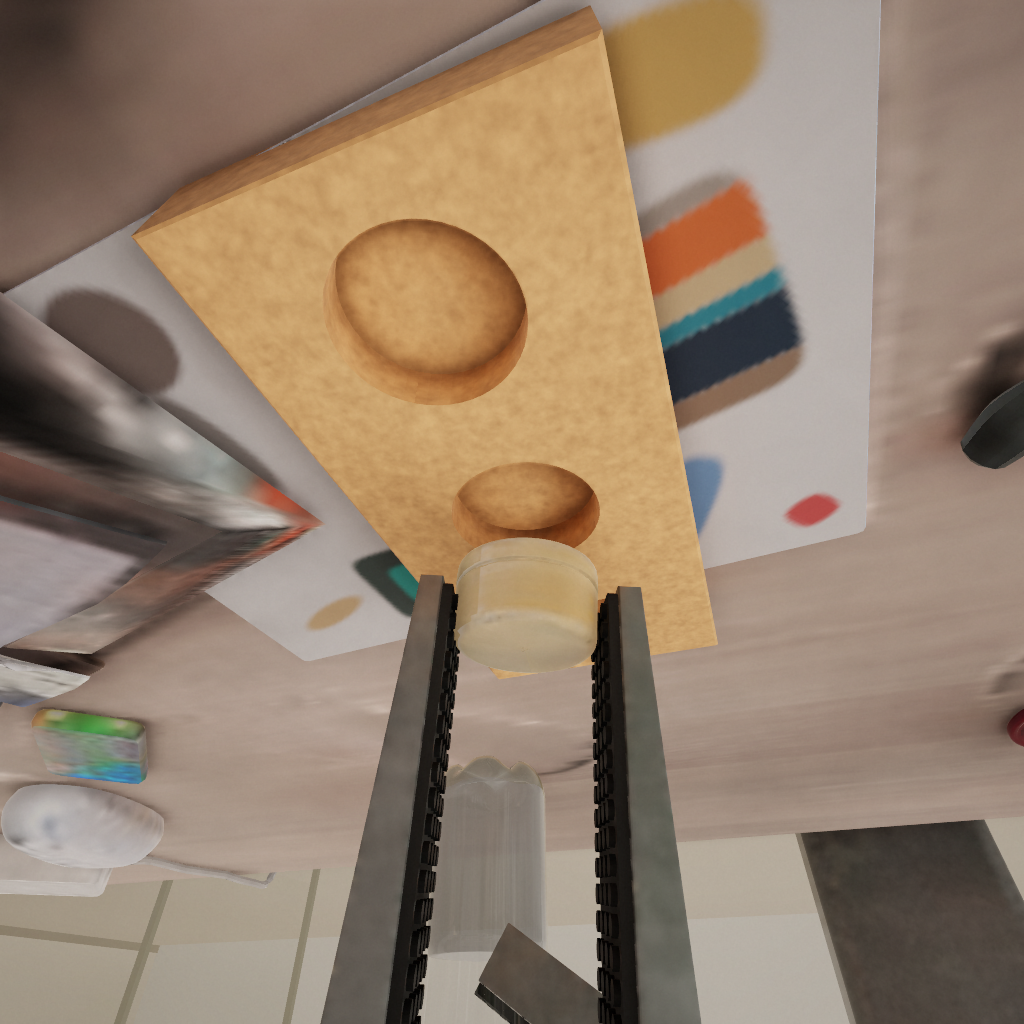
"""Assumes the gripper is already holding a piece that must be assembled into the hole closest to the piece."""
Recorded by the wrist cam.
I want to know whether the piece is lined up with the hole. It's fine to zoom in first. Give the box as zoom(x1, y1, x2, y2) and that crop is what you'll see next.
zoom(420, 390, 730, 700)
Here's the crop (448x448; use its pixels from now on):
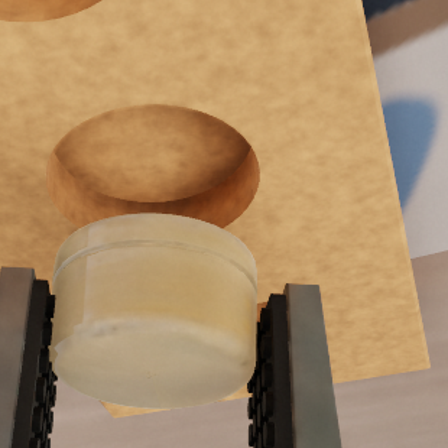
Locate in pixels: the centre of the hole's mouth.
(152, 182)
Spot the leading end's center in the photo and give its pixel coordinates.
(155, 266)
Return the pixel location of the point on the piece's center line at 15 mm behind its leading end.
(151, 360)
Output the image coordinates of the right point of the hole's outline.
(259, 180)
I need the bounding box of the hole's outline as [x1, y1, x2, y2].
[45, 104, 259, 246]
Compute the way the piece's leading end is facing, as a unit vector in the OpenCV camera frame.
[0.05, -0.81, 0.59]
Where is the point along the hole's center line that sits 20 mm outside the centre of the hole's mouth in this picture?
(154, 283)
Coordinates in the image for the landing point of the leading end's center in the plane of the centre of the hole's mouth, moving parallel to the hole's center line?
(153, 182)
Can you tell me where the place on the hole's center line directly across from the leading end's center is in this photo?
(153, 266)
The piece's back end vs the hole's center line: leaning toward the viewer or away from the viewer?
away
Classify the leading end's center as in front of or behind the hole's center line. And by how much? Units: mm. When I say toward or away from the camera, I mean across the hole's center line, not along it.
0.0 mm
